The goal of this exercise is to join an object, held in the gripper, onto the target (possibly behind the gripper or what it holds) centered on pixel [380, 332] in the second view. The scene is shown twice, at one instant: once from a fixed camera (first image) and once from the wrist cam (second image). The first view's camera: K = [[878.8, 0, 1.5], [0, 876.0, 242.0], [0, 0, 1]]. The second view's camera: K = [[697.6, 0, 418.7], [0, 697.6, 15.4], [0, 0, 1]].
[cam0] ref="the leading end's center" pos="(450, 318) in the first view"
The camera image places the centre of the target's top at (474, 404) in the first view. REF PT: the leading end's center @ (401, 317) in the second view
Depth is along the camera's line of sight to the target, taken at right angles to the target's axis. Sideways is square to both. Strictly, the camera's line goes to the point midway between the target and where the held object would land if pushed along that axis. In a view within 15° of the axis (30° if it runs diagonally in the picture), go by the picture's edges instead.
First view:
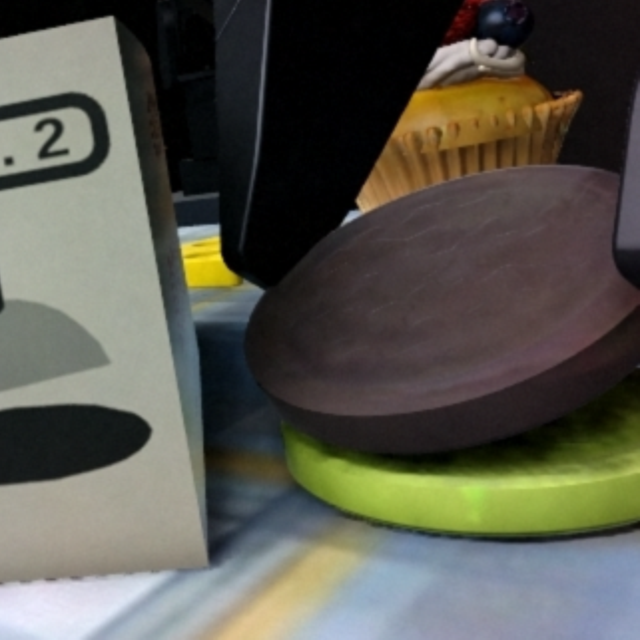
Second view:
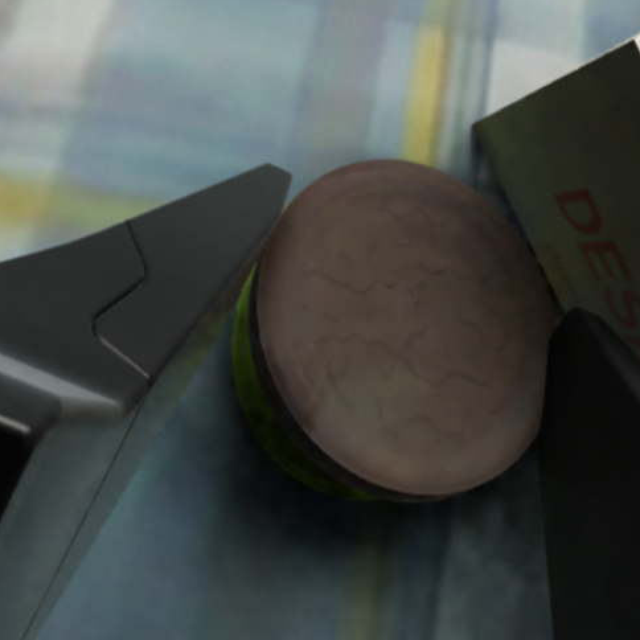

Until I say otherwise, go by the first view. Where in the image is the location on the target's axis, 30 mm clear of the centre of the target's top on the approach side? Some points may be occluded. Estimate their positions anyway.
(437, 152)

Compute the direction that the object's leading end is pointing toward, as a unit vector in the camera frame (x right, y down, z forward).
[0.53, 0.80, 0.27]

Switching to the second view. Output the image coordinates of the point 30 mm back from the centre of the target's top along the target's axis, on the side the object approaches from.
(436, 356)

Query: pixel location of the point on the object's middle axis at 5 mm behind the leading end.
(414, 304)

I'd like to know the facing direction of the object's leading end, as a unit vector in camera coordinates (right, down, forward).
[-0.40, 0.64, 0.65]

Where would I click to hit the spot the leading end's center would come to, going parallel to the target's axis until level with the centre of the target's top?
(383, 312)

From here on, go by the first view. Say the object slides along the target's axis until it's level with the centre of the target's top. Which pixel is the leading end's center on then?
(463, 412)

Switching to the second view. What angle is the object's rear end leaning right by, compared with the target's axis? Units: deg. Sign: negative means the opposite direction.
9.2

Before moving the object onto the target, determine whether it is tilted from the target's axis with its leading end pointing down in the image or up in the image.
down

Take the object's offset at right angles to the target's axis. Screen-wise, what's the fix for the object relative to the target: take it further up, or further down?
Take it further down on the screen.

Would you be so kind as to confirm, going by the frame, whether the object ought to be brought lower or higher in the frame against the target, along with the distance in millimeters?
Lower, 2.9 mm

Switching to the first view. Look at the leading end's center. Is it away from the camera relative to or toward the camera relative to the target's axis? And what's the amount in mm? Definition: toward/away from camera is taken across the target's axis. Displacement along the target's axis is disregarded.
toward, 2.7 mm

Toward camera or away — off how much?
2.7 mm toward the camera.
